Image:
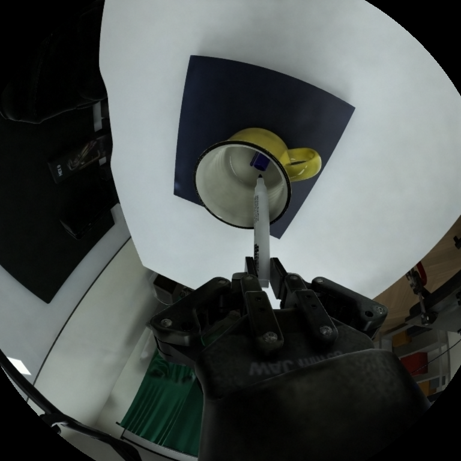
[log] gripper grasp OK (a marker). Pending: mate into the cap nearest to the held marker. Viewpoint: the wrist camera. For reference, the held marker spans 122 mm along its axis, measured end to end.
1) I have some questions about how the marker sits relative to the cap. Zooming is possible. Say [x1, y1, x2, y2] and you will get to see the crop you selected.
[200, 130, 300, 230]
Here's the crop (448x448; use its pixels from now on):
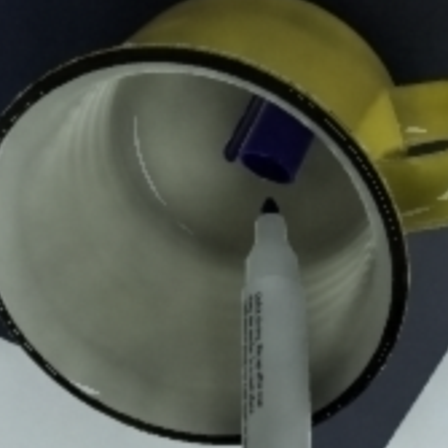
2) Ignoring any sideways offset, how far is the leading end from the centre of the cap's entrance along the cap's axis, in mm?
5.6 mm
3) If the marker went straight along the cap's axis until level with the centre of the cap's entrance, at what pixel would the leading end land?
(278, 180)
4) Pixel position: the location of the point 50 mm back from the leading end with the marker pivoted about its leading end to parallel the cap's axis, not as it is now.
(183, 375)
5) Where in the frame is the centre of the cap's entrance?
(265, 168)
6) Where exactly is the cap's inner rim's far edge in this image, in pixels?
(261, 177)
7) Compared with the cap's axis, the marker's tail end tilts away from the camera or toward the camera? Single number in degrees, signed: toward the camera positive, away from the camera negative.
22
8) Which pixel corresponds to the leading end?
(269, 198)
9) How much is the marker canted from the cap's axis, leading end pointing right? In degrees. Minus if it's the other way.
-21
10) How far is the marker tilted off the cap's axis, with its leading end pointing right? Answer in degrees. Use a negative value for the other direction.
-21
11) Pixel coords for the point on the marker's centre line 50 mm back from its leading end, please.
(275, 375)
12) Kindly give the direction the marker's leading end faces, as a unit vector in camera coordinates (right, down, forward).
[0.05, -0.93, 0.37]
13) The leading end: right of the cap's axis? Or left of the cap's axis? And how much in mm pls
right, 4.1 mm
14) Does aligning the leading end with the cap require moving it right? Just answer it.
no
